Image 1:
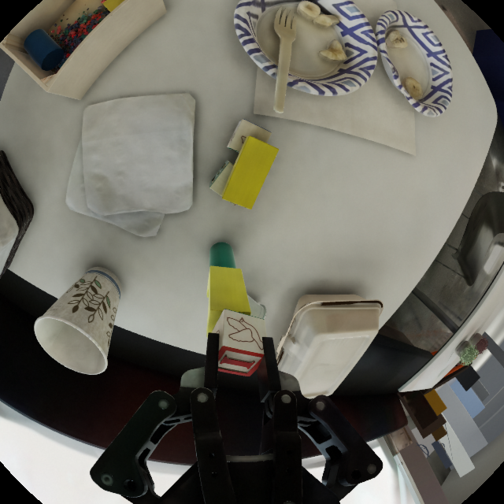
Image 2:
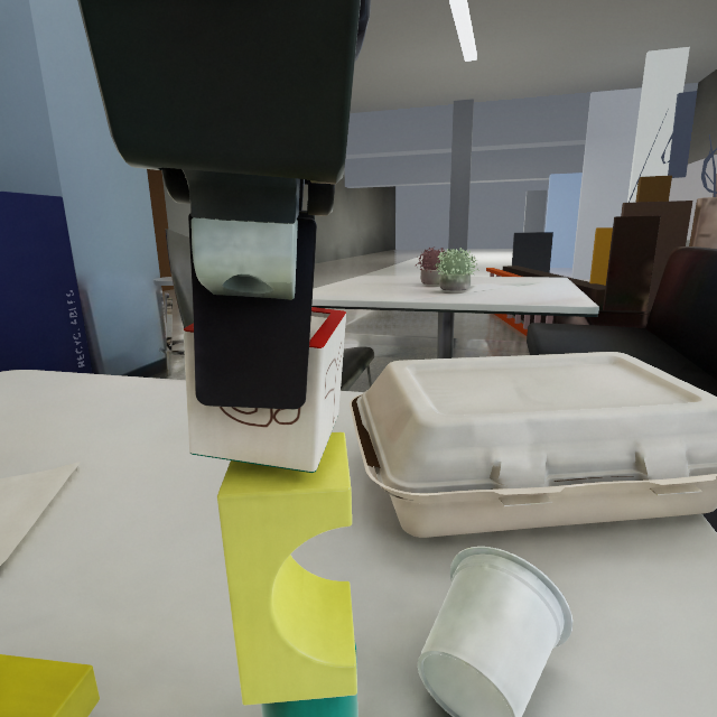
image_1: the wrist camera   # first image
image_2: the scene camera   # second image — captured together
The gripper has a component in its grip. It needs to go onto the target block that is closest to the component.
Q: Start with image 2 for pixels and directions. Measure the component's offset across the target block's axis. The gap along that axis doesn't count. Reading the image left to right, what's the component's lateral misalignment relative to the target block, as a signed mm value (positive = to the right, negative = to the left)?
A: -3.8 mm
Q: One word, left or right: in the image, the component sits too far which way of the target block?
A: left
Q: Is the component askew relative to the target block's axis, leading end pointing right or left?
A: left
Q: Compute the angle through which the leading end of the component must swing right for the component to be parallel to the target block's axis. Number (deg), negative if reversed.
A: 5
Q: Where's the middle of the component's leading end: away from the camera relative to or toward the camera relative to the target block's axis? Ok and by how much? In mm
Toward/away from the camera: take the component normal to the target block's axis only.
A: away, 5.7 mm
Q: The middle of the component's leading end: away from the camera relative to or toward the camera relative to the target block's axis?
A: away
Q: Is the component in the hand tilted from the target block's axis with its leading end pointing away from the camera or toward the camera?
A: away
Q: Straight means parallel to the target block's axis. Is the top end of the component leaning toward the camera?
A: Yes
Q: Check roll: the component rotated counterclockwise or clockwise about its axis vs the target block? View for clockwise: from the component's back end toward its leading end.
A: clockwise
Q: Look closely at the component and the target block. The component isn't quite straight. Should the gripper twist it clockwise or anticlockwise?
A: anticlockwise
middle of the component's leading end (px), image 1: (236, 327)
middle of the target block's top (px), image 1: (228, 326)
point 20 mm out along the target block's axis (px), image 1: (230, 347)
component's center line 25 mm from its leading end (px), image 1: (237, 356)
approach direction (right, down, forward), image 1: [-0.16, -0.45, 0.88]
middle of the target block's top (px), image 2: (288, 458)
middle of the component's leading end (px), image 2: (271, 431)
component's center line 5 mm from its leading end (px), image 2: (271, 414)
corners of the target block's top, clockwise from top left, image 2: (238, 436), (345, 430), (351, 487), (215, 494)
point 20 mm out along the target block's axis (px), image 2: (283, 382)
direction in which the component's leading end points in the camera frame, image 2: [-0.08, 0.93, 0.35]
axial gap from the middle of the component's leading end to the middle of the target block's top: 5.1 mm
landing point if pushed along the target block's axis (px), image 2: (272, 449)
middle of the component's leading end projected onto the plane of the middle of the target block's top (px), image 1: (236, 322)
